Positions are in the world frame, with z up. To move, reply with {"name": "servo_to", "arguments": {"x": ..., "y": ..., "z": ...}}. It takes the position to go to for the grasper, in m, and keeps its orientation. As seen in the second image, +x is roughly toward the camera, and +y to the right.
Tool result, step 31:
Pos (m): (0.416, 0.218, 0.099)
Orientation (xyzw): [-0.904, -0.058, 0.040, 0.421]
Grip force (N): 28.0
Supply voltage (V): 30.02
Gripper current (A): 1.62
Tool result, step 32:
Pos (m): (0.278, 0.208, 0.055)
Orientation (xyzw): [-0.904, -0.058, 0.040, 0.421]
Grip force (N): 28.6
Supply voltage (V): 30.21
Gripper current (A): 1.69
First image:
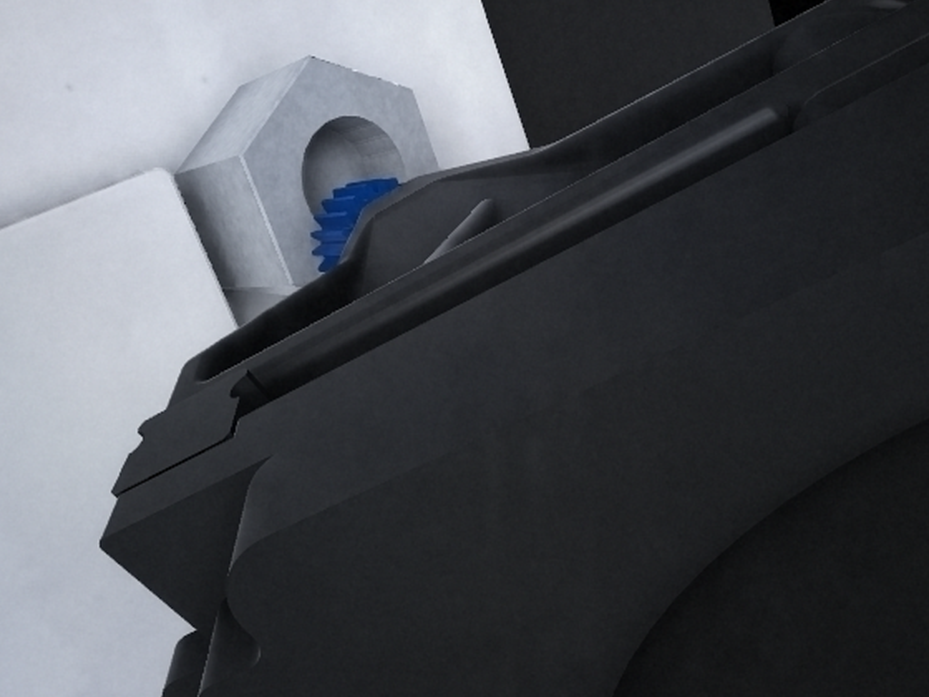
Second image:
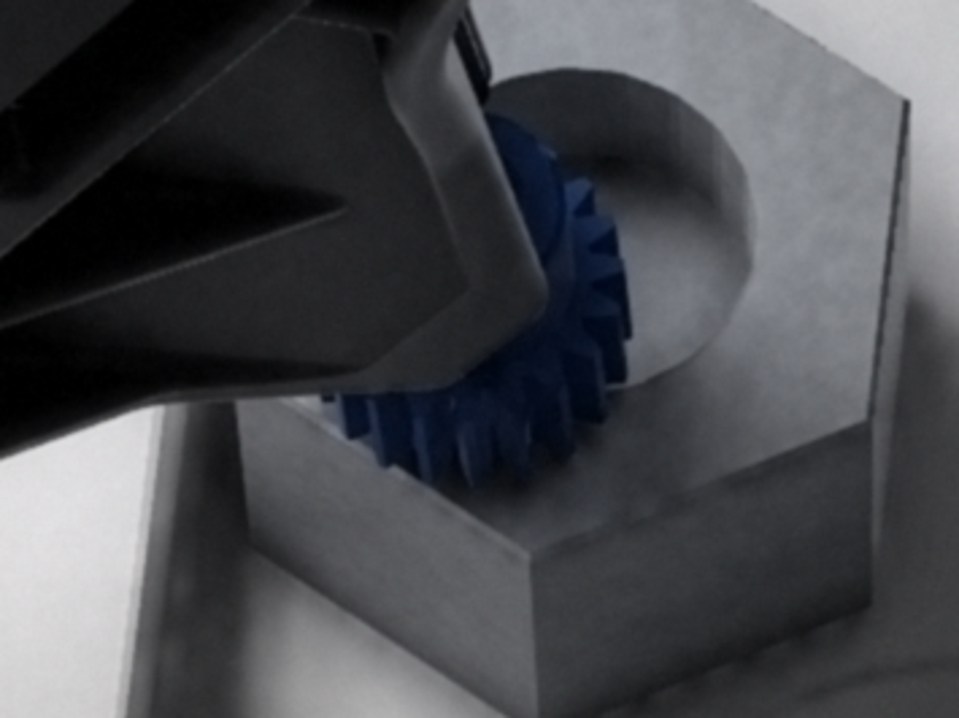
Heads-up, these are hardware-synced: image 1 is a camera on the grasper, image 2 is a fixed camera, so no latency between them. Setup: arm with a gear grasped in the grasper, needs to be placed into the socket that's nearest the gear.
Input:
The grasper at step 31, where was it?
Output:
(0.416, 0.218, 0.099)

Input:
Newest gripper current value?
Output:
1.69 A

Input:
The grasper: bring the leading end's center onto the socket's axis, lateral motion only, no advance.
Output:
{"name": "servo_to", "arguments": {"x": 0.269, "y": 0.216, "z": 0.055}}
